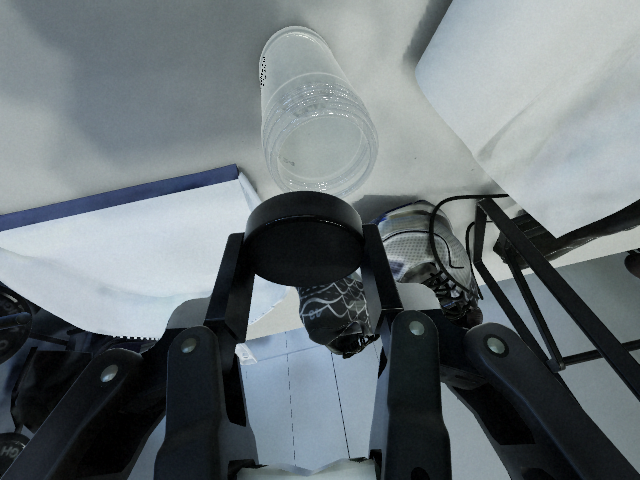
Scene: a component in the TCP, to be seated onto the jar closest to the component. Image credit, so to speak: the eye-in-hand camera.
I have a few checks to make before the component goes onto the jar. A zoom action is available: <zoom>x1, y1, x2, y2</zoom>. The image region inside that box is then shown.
<zoom>180, 40, 480, 340</zoom>
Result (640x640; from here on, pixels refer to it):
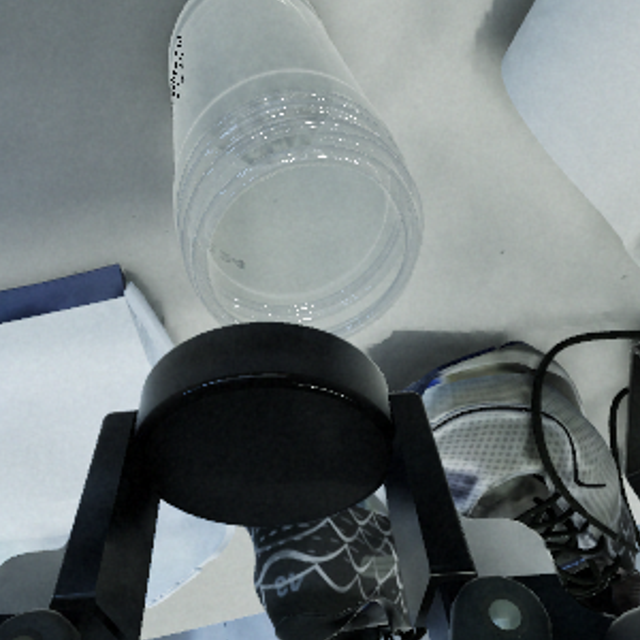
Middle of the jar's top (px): (309, 268)
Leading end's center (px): (266, 415)
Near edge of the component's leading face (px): (238, 322)
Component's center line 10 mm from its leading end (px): (267, 455)
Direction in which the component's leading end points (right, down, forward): [-0.05, -0.79, 0.62]
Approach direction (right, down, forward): [-0.17, -0.78, 0.61]
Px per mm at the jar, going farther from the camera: 4.6
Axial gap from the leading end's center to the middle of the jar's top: 13 mm
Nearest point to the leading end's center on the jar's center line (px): (323, 315)
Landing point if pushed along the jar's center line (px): (259, 369)
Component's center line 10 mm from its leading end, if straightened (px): (273, 454)
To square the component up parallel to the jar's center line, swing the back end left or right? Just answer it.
Right
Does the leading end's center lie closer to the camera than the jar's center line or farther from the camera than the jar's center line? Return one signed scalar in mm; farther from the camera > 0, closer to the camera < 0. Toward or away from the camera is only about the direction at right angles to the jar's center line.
23
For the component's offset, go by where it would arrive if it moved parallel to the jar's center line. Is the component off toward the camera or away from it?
away
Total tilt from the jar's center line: 6.7°
